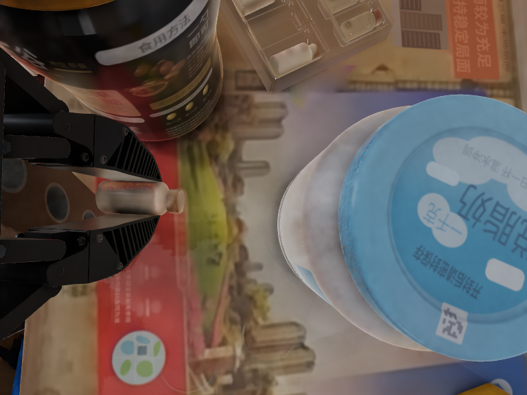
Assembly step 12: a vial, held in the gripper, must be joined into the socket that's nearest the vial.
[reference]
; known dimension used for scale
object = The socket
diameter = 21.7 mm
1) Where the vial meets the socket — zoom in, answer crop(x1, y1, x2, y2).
crop(10, 120, 230, 340)
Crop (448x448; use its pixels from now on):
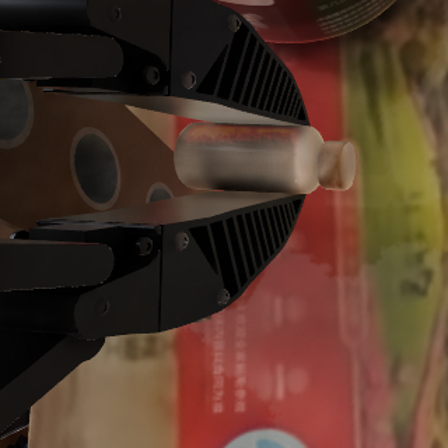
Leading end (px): (192, 155)
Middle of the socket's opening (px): (97, 168)
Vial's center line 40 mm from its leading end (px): (320, 161)
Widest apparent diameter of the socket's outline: 71 px
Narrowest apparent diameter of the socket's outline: 40 px
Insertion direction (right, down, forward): [-0.98, 0.15, -0.12]
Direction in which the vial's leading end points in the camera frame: [-1.00, -0.04, 0.07]
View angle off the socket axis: 62°
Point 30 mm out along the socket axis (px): (199, 154)
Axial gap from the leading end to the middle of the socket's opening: 29.4 mm
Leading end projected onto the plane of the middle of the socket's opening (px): (89, 169)
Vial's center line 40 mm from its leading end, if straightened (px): (326, 136)
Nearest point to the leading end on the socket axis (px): (197, 154)
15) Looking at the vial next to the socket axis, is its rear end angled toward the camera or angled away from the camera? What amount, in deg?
Toward, 12°
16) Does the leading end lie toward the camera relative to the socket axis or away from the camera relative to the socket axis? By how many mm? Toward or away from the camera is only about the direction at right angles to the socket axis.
Toward, 3.9 mm
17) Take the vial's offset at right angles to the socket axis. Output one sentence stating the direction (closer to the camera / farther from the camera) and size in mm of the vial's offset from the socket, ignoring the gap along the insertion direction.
The vial is 3.9 mm closer to the camera.
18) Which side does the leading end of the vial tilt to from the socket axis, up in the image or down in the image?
Up
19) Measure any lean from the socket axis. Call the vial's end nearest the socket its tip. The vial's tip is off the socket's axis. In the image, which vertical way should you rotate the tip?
Down
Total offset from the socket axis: 3.9 mm
